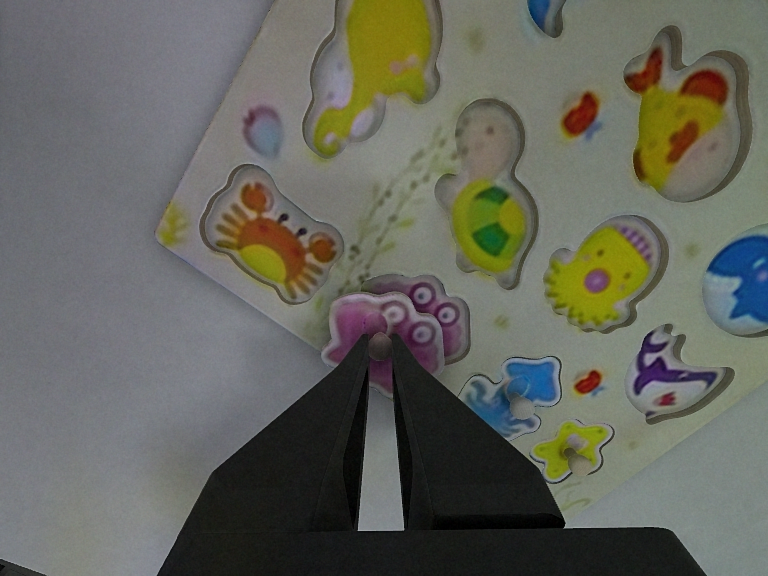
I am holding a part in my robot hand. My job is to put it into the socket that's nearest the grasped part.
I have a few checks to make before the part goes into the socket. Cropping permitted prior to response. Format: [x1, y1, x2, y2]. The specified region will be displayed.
[200, 140, 490, 430]
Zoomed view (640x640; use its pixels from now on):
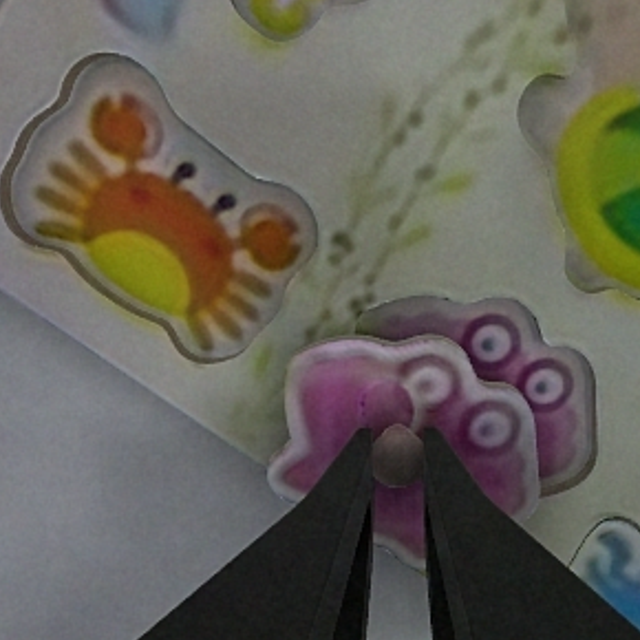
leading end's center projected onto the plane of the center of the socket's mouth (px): (406, 437)
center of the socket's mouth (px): (471, 409)
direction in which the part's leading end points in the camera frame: [-0.03, -0.29, 0.96]
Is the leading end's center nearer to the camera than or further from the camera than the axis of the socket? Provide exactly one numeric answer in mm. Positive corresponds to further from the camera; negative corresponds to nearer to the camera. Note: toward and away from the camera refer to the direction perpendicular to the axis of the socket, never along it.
4.3
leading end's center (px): (406, 445)
